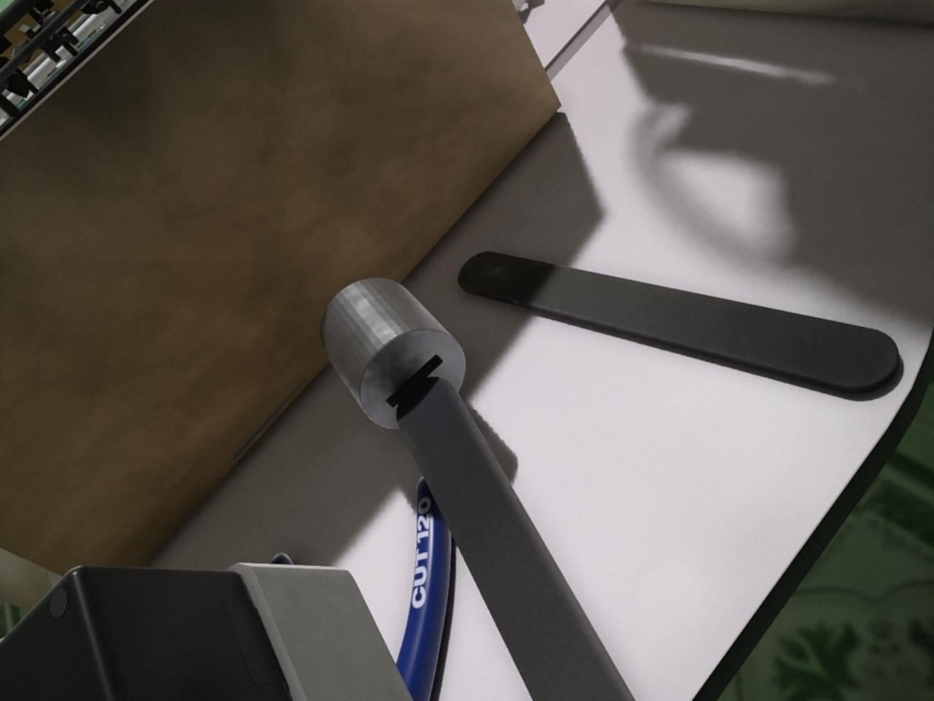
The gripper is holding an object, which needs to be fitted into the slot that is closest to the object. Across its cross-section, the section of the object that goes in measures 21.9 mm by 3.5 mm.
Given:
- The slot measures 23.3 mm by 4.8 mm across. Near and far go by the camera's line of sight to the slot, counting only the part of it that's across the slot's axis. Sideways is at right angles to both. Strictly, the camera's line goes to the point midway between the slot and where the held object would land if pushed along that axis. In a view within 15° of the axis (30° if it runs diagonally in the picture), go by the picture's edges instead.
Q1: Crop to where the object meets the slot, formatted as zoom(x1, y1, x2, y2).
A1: zoom(300, 320, 550, 570)
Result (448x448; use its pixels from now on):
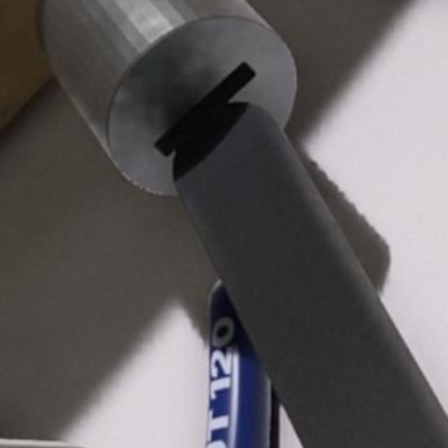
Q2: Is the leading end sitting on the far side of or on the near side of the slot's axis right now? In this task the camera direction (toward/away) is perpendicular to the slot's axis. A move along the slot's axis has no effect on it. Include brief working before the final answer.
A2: Leading end at [206, 117], slot at [205, 109]
Gap along the axis ≈ 1.3 mm
Pushed straight in, it lands at [204, 113]
Its miss has a component of 2.5 px to the far side
Scale that way ≈ 4.08 px/mm
Offset = 2.5 / 4.08 = 0.6 mm
=> Far side
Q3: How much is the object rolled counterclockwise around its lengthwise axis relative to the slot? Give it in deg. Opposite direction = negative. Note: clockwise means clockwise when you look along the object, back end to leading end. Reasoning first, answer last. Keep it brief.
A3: Across its leading end, its midline runs from [183, 133] to [230, 100]
Matched to the slot, that would run from [183, 134] to [230, 99]
So it's rolled about 1° clockwise
=> -1
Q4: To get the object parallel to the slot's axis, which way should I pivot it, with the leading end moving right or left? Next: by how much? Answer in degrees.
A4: Left, 9°
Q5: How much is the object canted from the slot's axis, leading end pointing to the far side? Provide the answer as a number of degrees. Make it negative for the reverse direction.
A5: -10
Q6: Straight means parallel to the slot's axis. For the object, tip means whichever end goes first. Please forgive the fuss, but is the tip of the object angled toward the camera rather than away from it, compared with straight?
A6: Yes
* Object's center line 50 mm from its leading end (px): [318, 327]
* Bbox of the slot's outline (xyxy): [151, 60, 257, 158]
